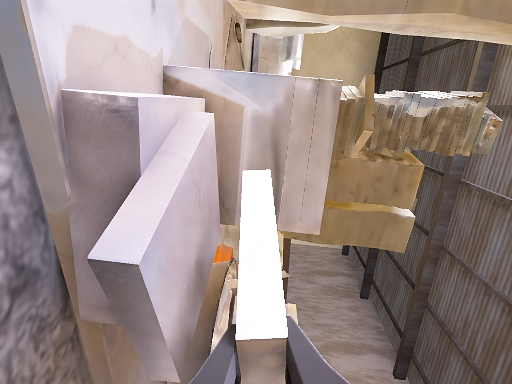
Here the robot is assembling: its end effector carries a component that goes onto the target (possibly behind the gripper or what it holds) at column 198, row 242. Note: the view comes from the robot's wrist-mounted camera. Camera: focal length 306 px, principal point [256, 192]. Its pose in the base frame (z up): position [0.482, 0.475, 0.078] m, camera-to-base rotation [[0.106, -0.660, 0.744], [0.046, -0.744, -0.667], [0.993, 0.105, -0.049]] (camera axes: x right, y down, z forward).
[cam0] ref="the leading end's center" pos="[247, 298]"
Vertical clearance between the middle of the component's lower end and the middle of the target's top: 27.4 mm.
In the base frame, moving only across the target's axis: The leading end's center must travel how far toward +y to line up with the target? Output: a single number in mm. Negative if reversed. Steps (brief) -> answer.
Move toward the bottom of the picture ≈ -24.4 mm, along [-0.84, -0.55, 0.00]
Move away from the viewer ≈ -8.9 mm, along [0.55, -0.84, 0.00]
y: -24.4 × -0.55 + -8.9 × -0.84 = 20.9 mm
=> 20.9
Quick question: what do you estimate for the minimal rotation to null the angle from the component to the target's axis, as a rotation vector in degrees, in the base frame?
[5, -7, 0]
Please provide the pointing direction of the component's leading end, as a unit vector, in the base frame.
[-0.13, -0.08, -0.99]
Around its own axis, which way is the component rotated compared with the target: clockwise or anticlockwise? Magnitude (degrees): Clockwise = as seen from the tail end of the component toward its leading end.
Clockwise, 6°
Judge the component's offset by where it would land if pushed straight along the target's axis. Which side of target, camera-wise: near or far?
Far.
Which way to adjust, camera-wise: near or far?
Near.
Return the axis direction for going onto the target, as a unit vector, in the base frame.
[0.00, 0.00, -1.00]
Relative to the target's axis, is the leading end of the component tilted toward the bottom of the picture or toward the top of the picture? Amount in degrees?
Down, 9°
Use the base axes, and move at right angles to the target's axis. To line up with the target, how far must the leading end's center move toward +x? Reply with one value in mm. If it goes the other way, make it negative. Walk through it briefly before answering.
Move toward the bottom of the picture ≈ -24.4 mm, along [-0.84, -0.55, 0.00]
Move away from the viewer ≈ -8.9 mm, along [0.55, -0.84, 0.00]
x: -24.4 × -0.84 + -8.9 × 0.55 = 15.6 mm
=> 15.6
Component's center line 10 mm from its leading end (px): [266, 297]
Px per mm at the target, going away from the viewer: 0.4
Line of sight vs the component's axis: 87°
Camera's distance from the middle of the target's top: 16.0 cm
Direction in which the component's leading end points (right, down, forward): [-1.00, 0.04, 0.01]
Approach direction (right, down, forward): [-0.99, -0.11, 0.05]
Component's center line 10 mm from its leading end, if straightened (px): [266, 300]
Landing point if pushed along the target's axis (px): [194, 291]
